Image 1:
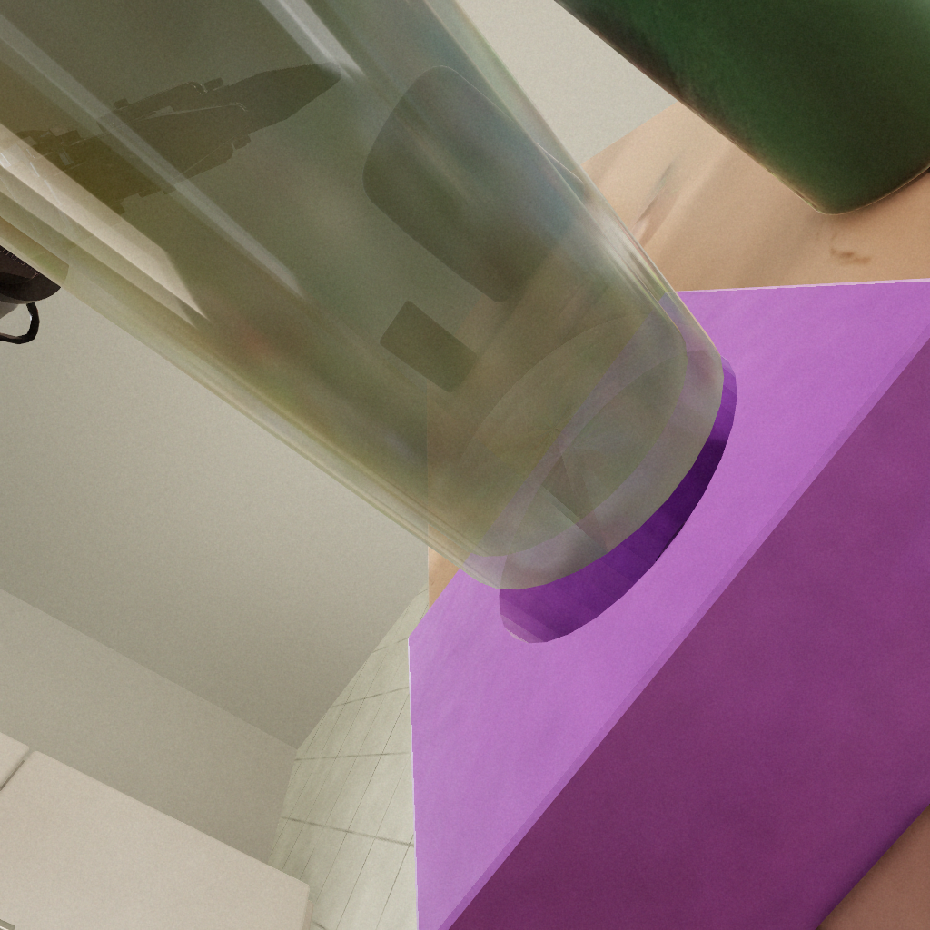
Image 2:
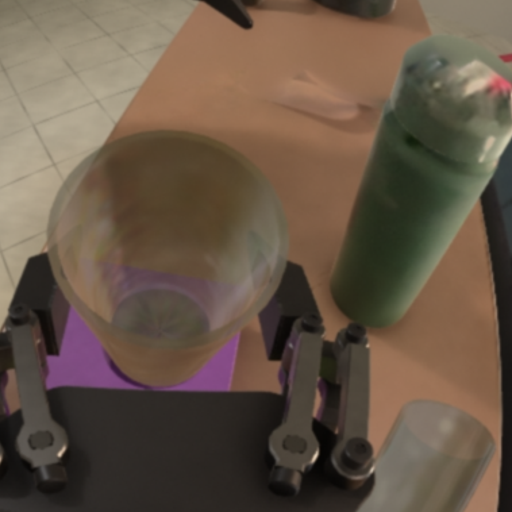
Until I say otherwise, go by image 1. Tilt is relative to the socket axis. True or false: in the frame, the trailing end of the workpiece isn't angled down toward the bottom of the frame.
True
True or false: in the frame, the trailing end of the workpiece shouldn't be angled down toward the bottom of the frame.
False
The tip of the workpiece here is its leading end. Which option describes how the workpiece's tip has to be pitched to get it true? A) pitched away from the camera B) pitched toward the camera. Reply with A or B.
B
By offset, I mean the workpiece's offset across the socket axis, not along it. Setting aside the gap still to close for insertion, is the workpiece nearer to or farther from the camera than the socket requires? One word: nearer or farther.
nearer
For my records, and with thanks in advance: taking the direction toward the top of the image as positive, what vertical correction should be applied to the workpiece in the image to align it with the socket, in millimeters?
-3.4 mm
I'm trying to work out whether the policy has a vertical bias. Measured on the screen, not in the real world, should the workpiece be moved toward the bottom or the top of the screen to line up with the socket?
Bottom
